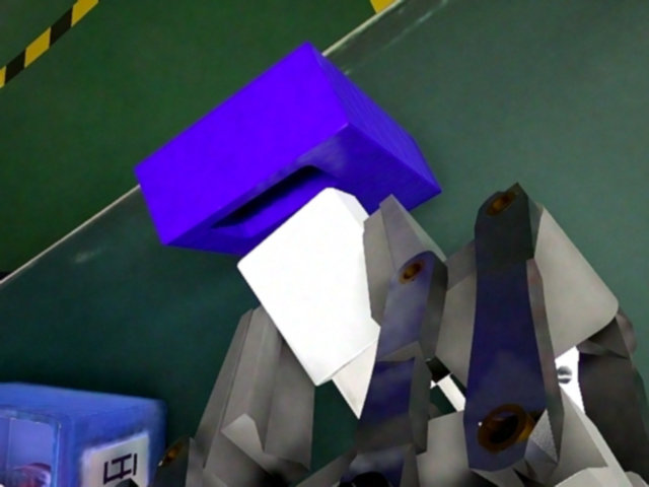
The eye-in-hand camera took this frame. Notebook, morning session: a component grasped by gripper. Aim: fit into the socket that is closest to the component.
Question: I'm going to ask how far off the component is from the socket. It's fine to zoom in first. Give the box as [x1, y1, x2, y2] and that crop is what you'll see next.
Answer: [150, 80, 480, 410]
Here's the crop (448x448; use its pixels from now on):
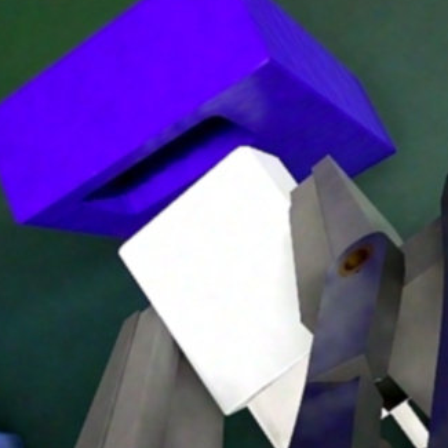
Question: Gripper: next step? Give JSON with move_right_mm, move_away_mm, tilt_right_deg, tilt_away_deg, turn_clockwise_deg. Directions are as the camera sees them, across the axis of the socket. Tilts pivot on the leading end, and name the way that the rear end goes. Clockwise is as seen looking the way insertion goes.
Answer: {"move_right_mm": -2.6, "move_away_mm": -2.3, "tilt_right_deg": -10, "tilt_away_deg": -1, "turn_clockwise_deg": -1}
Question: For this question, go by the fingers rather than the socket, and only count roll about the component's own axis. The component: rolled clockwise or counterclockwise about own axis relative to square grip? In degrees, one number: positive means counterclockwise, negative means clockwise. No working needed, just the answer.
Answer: 0
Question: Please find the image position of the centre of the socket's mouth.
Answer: (170, 169)
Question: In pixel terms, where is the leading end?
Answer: (198, 202)
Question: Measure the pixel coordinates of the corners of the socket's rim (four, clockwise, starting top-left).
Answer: (73, 203), (214, 112), (262, 136), (135, 215)
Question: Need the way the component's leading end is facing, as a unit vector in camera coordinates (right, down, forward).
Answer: [-0.56, -0.79, 0.25]
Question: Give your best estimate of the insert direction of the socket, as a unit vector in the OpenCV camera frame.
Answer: [-0.40, -0.87, 0.27]
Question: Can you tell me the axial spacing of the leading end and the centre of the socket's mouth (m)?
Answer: 0.0092
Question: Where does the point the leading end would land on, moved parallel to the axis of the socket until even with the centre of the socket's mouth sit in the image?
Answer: (182, 167)
